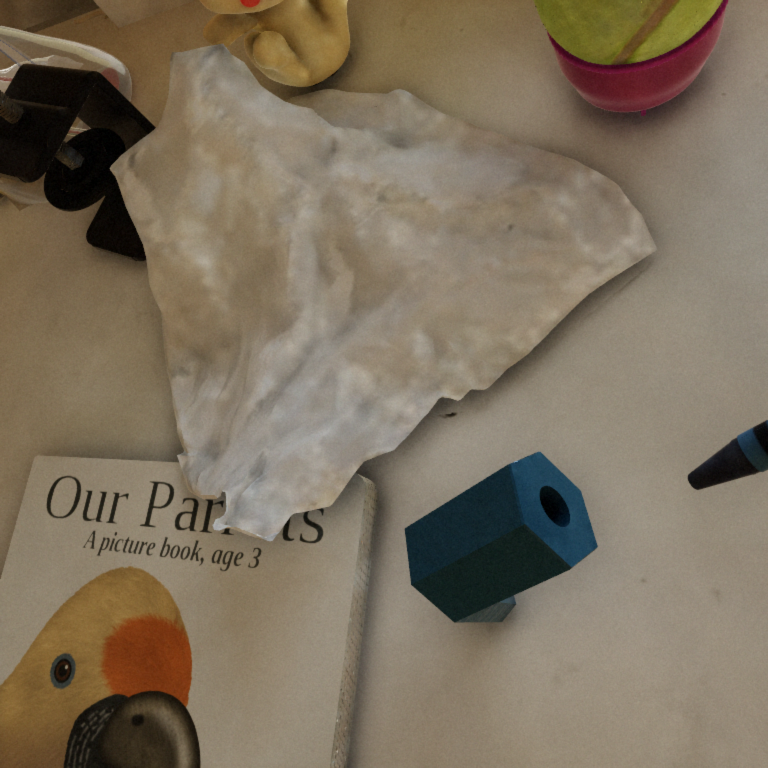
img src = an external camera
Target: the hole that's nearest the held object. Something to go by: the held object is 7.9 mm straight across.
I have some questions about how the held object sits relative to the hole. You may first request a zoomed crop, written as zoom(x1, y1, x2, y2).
zoom(398, 390, 768, 760)
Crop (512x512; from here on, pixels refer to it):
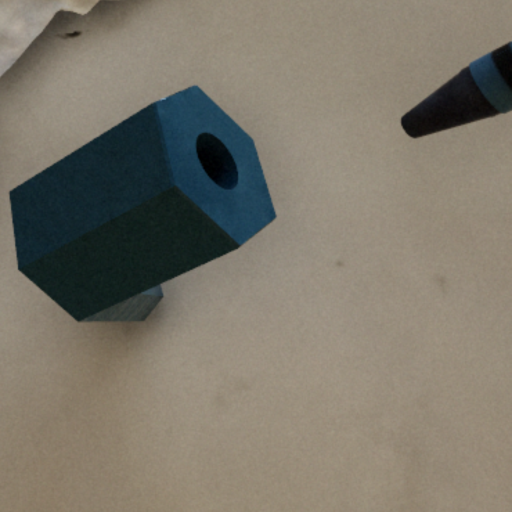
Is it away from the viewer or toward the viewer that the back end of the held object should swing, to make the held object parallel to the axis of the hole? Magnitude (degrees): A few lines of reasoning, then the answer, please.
If it were straight, the held object would be seen about 70° from end-on
It's seen about 70° from end-on
Its back end leans 70 - 70 = 0°
So: 0°
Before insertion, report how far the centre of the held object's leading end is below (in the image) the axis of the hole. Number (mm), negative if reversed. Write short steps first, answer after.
Leading end at (406, 128), hole at (217, 160)
Gap along the axis ≈ 29.2 mm
Pushed straight in, it lands at (246, 206)
Its miss has a component of 54.3 px toward the bottom of the picture
Scale that way ≈ 6.42 px/mm
Offset = 54.3 / 6.42 = 8.5 mm
So: 8.5
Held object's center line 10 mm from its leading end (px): (471, 96)
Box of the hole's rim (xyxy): [195, 132, 238, 189]
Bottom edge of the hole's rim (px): (233, 188)
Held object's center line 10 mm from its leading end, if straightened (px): (471, 96)
